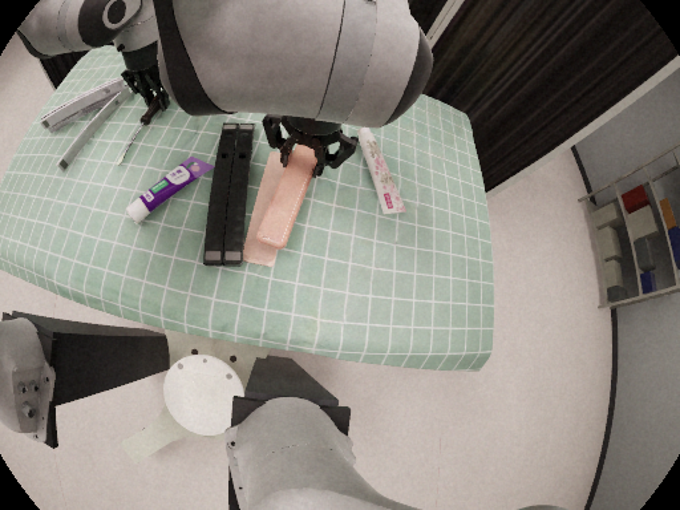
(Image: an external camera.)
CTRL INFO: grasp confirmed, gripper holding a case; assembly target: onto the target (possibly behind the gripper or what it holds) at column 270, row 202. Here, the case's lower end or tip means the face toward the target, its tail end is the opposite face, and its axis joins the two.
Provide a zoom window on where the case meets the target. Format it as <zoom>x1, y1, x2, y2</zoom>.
<zoom>150, 100, 370, 320</zoom>
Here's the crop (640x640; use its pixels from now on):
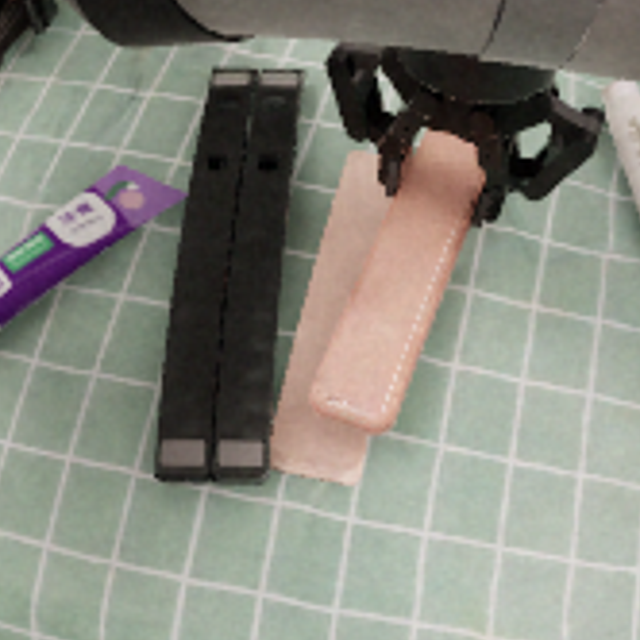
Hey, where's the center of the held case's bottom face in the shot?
(410, 267)
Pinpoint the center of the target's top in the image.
(351, 300)
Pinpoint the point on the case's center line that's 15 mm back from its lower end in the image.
(412, 253)
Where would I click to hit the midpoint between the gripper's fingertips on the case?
(439, 195)
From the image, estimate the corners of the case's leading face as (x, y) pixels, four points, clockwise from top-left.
(432, 126), (501, 150), (387, 442), (304, 413)
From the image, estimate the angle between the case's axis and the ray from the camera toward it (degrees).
29°
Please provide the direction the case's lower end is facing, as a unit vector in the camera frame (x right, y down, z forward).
[-0.24, 0.27, 0.93]
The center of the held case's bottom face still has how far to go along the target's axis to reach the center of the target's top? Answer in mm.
Hard to tell from this far: about 0 to 23 mm. A closer look would settle it.
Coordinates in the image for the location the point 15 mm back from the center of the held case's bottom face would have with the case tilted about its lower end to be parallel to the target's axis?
(413, 253)
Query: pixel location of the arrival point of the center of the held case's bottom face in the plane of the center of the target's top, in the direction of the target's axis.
(406, 281)
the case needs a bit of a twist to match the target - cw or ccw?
ccw
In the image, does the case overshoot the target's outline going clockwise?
Yes.
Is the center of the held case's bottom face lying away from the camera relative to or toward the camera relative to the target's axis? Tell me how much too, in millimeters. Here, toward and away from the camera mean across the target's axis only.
Unclear from this view: probably between 11.0 mm away and 21.0 mm away. A closer look or another angle would help.
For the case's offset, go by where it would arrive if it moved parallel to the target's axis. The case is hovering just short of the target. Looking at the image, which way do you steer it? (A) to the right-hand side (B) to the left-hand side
B
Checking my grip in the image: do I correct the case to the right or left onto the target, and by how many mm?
Left, 29.7 mm
